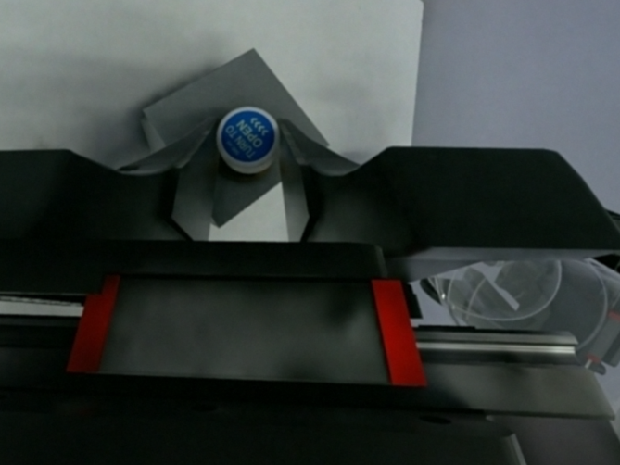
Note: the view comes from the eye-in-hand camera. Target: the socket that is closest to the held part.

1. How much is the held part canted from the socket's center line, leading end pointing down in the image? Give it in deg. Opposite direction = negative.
1
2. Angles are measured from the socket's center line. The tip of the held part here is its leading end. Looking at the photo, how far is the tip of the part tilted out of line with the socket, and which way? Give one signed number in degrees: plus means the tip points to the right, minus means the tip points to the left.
11°
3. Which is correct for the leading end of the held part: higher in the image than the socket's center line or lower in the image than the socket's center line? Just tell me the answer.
Lower
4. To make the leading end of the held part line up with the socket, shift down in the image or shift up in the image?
Up
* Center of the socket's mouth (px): (242, 148)
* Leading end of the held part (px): (249, 144)
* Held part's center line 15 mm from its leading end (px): (247, 136)
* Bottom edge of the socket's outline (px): (242, 177)
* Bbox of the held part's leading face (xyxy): [220, 116, 278, 173]
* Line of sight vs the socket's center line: 15°
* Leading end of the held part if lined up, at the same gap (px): (246, 139)
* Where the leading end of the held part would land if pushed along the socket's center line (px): (244, 152)
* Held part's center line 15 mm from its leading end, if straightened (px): (254, 136)
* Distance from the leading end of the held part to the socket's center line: 2.7 mm
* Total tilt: 11°
